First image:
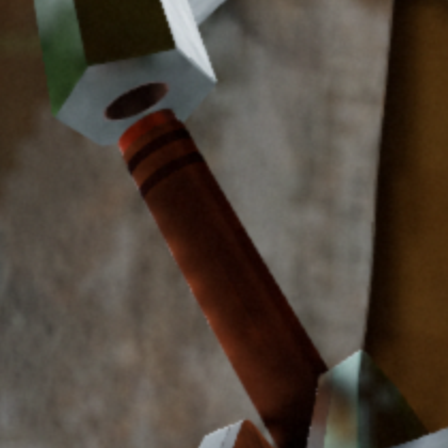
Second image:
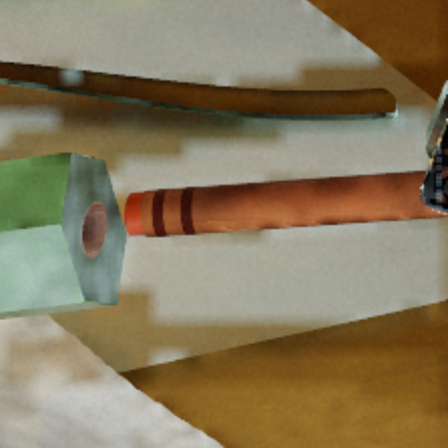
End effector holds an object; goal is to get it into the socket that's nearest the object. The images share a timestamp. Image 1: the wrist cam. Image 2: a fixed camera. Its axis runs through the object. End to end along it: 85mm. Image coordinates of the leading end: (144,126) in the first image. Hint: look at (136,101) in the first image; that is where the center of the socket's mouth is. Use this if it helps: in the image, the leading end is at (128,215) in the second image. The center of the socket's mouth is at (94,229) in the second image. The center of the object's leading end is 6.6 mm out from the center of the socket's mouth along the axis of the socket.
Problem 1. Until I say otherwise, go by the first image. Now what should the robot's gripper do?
Tilt the object's tail end 11.5° left and 3.4° closer to the camera, pivoting on its leading end. Shift the object 1.7 mm farther from the camera. Then slide it straight in.
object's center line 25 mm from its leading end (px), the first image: (210,248)
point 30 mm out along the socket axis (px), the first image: (176,251)
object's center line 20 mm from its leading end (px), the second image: (242,206)
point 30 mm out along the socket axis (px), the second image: (256,208)
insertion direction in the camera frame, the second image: [-0.89, 0.11, 0.43]
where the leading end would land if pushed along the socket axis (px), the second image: (94,219)
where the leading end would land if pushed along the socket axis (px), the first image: (136,96)
